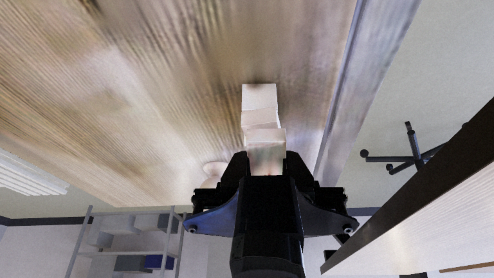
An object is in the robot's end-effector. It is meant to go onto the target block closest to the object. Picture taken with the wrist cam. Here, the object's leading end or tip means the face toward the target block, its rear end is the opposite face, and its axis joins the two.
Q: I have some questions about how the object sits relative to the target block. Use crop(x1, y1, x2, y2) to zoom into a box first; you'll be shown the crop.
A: crop(210, 90, 310, 190)
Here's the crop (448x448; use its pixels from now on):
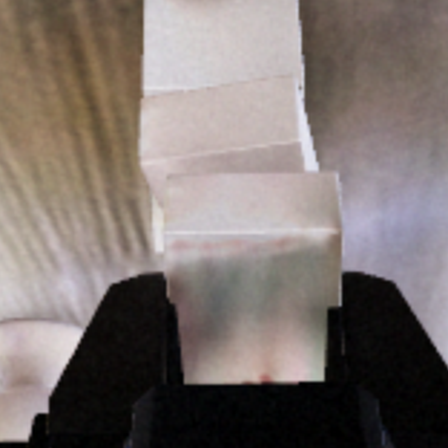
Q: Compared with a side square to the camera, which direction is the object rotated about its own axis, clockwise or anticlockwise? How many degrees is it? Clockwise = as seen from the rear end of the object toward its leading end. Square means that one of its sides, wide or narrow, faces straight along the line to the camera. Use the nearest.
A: 0 degrees
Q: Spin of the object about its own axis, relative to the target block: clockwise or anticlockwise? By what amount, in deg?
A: clockwise, 10 degrees
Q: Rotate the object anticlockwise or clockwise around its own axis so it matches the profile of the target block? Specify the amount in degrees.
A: anticlockwise, 10 degrees
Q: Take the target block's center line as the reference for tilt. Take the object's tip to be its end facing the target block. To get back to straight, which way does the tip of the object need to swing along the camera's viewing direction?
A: Toward the camera
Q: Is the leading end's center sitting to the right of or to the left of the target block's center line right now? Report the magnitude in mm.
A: right, 0.6 mm
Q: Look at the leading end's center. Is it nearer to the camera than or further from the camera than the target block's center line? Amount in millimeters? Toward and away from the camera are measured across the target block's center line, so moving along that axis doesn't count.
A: nearer, 4.4 mm
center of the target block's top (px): (249, 238)
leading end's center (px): (254, 293)
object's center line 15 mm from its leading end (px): (255, 356)
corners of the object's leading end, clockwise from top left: (165, 172), (338, 168), (329, 394), (186, 395)
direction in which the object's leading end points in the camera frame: [0.05, -0.68, 0.73]
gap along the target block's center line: 14.5 mm
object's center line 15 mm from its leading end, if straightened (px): (258, 368)
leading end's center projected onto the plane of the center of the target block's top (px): (251, 226)
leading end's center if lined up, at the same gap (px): (251, 305)
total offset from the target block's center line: 4.4 mm
